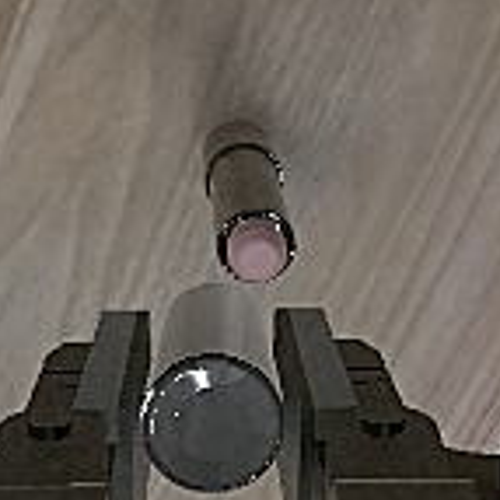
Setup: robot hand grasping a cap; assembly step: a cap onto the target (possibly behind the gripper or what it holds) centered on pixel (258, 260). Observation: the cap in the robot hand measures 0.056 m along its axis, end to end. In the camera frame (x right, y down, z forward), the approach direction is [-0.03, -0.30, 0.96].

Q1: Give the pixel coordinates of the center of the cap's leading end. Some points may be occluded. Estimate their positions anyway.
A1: (214, 335)
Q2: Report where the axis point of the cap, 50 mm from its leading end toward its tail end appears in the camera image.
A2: (213, 413)
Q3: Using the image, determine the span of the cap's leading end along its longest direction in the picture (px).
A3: 108 px
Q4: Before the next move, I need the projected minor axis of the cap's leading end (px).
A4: 104 px
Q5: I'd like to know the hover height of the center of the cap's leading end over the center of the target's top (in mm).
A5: 25.2 mm
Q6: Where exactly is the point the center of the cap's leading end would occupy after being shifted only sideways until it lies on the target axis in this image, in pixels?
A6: (269, 316)
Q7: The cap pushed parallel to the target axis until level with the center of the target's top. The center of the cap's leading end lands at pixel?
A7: (209, 277)
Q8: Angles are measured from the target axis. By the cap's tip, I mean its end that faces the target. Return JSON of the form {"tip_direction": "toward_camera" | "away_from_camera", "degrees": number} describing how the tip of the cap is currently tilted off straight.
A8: {"tip_direction": "away_from_camera", "degrees": 15.2}
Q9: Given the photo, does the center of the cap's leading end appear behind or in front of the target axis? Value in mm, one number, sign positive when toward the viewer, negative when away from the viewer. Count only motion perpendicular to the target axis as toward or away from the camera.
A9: -2.2
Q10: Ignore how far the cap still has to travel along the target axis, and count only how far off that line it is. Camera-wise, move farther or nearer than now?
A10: Nearer
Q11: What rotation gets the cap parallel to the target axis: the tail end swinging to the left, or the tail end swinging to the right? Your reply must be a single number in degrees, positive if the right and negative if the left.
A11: 0.1
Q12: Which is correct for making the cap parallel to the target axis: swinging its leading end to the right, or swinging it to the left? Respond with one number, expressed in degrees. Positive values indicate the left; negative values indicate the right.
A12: 0.1
